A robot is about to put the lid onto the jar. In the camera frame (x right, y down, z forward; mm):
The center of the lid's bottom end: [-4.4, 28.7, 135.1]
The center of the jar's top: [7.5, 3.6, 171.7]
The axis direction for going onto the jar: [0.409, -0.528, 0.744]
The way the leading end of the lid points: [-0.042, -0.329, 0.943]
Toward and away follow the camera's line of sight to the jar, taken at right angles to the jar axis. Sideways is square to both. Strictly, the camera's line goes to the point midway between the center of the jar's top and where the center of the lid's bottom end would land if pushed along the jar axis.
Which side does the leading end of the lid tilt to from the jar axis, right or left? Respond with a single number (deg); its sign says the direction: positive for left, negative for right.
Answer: 16.2
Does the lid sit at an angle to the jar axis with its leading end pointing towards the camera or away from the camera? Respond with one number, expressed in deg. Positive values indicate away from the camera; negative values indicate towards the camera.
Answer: 26.6
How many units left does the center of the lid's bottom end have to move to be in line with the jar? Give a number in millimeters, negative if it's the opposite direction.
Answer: 6.4
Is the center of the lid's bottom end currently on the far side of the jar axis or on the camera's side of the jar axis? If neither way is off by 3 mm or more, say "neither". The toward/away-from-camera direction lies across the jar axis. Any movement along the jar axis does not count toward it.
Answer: Camera's side
